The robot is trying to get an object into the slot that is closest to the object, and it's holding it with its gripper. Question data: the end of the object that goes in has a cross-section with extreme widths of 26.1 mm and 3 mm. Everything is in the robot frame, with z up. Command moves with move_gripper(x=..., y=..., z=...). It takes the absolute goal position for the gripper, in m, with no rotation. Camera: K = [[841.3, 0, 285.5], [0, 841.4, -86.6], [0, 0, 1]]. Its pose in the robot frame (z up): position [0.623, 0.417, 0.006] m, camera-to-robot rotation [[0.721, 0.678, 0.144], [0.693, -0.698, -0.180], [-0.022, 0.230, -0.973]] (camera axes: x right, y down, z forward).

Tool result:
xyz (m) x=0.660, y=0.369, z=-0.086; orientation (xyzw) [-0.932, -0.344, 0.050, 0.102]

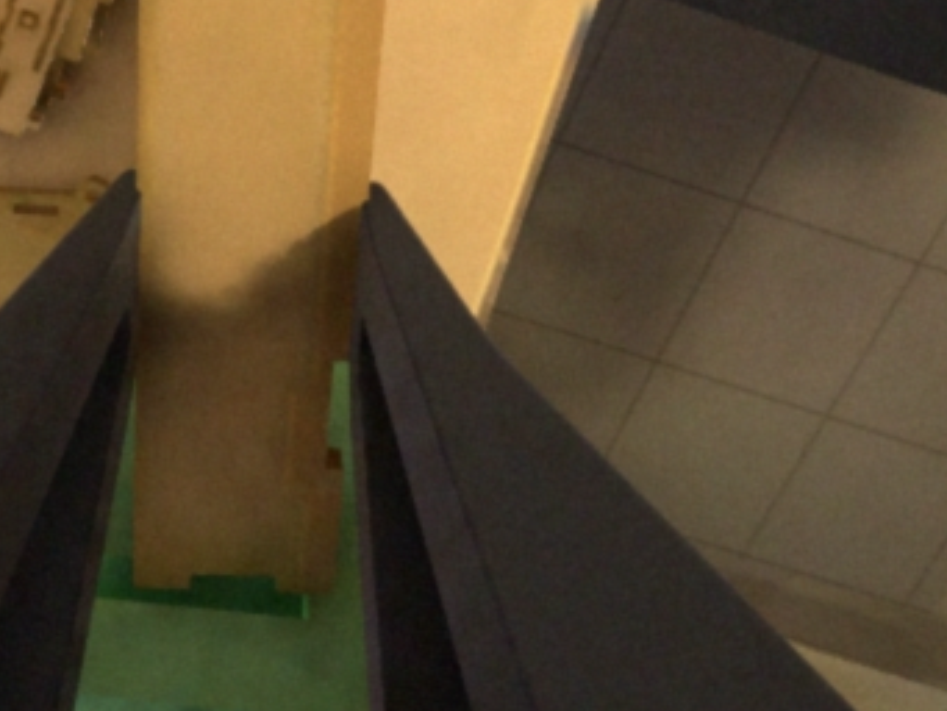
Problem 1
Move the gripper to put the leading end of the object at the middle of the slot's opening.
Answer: move_gripper(x=0.657, y=0.365, z=-0.086)

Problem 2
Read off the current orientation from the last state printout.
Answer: [-0.932, -0.344, 0.050, 0.102]
